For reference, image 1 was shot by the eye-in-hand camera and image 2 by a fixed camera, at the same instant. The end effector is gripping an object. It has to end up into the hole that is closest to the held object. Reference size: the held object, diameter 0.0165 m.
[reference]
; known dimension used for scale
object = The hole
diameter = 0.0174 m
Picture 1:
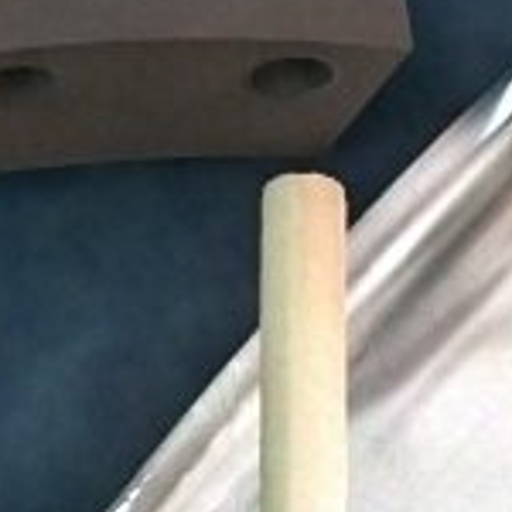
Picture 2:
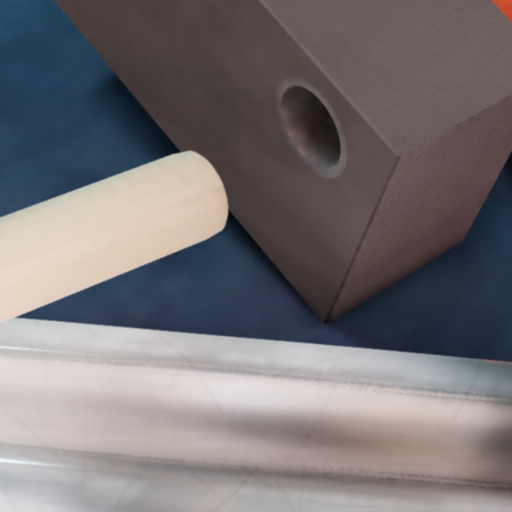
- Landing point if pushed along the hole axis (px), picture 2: [311, 136]
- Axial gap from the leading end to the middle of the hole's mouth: 24 mm
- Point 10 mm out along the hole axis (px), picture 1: [295, 118]
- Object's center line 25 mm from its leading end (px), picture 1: [303, 297]
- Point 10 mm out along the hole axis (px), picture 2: [269, 149]

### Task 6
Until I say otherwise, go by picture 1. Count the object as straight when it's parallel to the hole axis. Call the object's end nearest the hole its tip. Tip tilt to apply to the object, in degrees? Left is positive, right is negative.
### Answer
+5°

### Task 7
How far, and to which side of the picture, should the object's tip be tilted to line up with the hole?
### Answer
5° to the left
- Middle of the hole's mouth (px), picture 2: [310, 128]

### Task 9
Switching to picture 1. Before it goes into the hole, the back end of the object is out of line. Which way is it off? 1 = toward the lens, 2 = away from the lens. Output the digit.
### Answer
1

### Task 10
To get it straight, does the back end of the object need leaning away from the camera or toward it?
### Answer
Away from the camera

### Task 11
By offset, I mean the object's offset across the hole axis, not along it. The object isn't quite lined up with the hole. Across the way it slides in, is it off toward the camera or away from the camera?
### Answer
away

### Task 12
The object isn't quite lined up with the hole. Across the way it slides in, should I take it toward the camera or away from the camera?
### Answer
toward
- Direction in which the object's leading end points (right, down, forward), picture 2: [0.78, -0.36, 0.52]
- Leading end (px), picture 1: [303, 181]
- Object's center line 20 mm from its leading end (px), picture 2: [116, 225]
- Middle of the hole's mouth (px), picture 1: [291, 76]
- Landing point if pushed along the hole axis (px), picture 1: [293, 80]

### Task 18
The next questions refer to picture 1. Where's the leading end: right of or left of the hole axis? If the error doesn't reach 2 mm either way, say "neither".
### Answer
neither
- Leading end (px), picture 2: [212, 188]

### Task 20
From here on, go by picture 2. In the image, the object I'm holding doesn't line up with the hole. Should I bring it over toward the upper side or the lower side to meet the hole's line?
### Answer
upper

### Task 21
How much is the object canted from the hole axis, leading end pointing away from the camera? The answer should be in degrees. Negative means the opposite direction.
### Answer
-1
